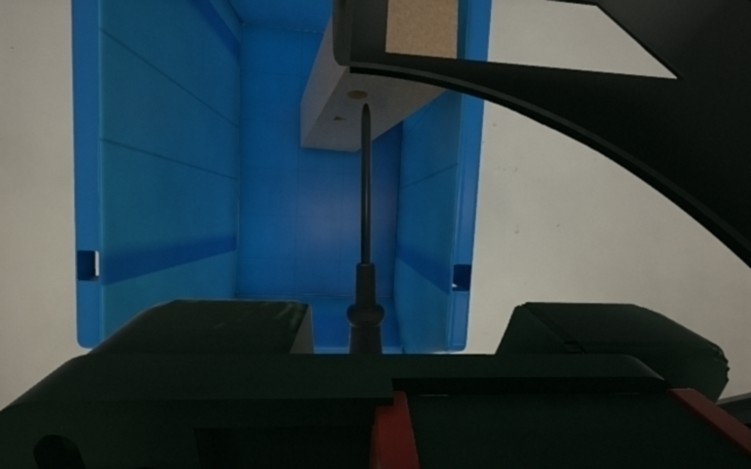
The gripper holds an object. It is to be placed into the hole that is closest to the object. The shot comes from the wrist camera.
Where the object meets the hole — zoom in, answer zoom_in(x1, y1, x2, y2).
zoom_in(310, 60, 430, 180)
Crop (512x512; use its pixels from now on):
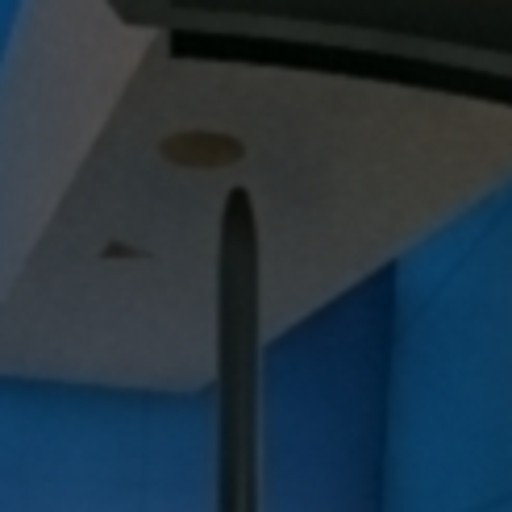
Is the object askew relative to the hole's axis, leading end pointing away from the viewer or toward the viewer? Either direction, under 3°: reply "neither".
neither
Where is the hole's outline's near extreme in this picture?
(201, 130)
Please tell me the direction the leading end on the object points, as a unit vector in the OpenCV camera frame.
[0.00, -1.00, -0.08]
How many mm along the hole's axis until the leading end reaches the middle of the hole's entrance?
3.9 mm
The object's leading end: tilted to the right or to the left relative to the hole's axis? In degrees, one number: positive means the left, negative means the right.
0
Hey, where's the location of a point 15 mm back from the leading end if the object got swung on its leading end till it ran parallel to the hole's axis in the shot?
(237, 351)
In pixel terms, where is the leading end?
(238, 187)
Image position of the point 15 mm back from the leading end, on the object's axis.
(238, 351)
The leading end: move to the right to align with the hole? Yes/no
no
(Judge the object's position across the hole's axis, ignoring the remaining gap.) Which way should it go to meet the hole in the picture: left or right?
Left
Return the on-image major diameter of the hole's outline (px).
88
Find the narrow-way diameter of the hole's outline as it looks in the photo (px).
38
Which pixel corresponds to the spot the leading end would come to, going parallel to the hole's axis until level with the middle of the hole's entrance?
(238, 144)
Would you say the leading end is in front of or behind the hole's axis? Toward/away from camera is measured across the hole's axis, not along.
in front
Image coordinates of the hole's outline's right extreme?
(246, 152)
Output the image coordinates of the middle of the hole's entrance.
(202, 150)
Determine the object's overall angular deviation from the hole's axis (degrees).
1
